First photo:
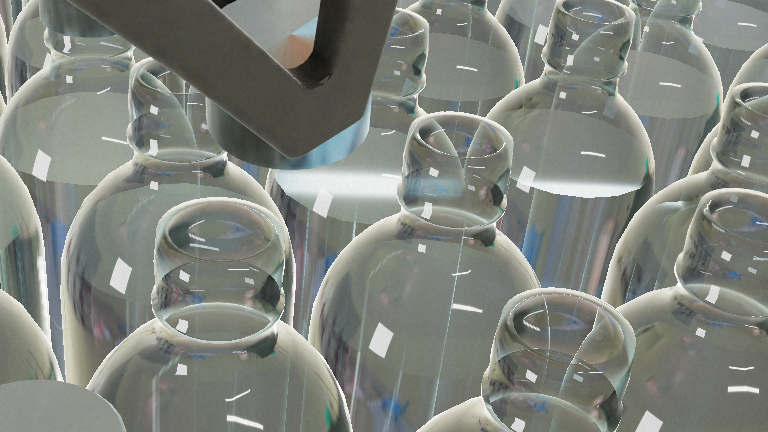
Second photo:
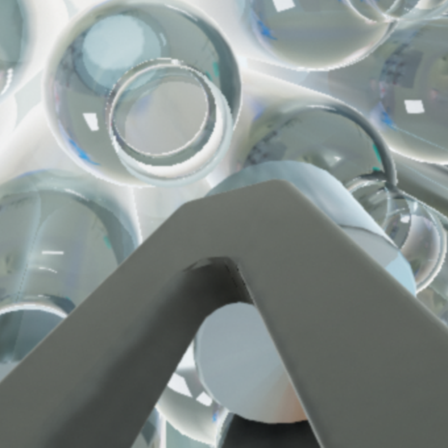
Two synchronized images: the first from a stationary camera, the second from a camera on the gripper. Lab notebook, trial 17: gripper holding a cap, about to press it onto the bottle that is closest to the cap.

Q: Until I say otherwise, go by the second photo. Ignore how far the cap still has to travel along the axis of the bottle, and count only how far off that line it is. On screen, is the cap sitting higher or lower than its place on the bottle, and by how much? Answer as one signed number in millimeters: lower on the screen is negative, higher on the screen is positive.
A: -11 mm
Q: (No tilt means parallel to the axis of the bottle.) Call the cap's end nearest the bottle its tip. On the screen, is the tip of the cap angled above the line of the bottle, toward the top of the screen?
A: Yes
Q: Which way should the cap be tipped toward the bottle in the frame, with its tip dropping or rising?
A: dropping
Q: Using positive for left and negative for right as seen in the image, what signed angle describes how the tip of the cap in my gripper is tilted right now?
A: -4°
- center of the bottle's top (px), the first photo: (220, 230)
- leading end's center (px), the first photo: (288, 118)
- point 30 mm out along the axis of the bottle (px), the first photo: (224, 90)
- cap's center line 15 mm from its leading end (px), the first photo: (290, 44)
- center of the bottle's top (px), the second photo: (175, 130)
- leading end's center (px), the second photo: (271, 244)
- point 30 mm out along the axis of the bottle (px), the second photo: (208, 178)
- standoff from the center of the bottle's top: 30 mm
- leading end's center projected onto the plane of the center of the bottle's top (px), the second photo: (221, 179)
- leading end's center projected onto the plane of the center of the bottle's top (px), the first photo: (279, 262)
